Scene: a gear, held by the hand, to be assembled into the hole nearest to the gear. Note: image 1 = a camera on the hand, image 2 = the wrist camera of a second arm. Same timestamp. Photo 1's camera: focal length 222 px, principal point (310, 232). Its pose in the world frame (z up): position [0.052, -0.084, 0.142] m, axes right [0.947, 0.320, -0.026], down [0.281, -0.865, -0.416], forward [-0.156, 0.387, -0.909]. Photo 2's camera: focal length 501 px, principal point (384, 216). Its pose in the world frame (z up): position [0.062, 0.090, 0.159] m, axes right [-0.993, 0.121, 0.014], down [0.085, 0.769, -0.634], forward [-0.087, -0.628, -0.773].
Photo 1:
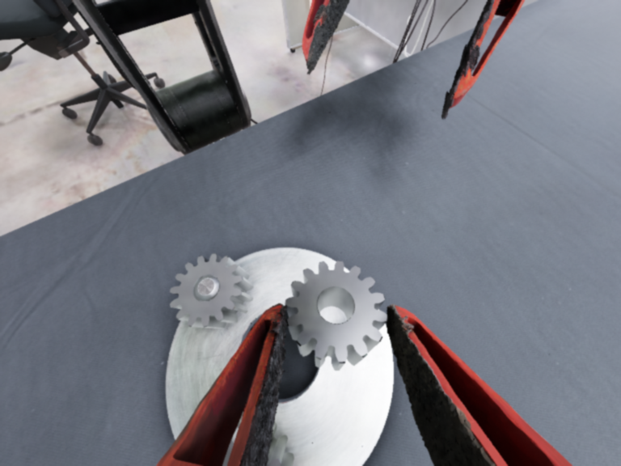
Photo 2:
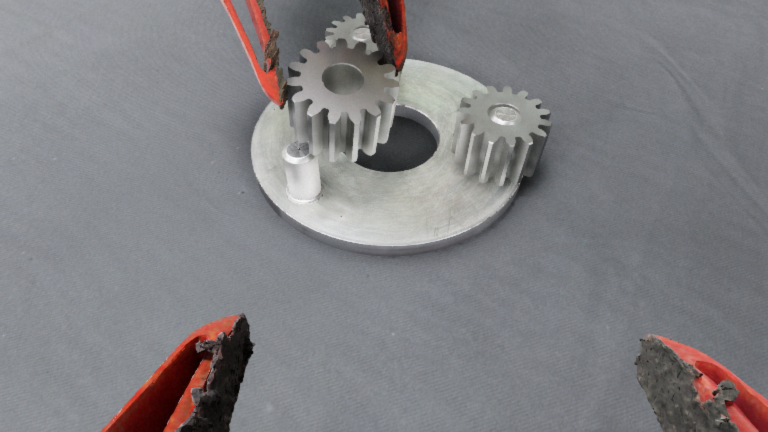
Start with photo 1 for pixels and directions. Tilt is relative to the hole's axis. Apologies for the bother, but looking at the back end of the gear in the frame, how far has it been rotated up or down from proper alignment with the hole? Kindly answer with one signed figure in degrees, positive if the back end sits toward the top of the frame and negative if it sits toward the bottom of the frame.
+13°
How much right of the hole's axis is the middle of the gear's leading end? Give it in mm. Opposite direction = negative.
31
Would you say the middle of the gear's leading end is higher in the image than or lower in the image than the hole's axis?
higher
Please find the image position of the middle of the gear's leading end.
(332, 321)
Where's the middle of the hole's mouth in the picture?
(279, 352)
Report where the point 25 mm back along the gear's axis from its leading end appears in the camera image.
(335, 304)
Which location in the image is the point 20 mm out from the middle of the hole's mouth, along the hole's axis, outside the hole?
(273, 354)
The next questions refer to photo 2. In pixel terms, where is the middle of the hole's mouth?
(388, 135)
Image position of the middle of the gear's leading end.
(341, 120)
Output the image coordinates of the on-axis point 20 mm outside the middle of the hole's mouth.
(389, 103)
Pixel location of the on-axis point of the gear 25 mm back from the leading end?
(343, 78)
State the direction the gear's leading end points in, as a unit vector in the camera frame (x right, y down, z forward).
[-0.10, 0.46, 0.88]
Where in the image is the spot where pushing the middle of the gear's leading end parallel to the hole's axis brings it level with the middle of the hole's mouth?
(344, 174)
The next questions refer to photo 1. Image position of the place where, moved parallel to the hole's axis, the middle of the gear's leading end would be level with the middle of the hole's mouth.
(328, 324)
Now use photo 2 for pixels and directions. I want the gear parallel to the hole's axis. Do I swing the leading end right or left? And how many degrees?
right, 5°
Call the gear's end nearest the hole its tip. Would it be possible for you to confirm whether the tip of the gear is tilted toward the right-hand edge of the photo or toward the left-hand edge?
It is tilted toward the left-hand edge.
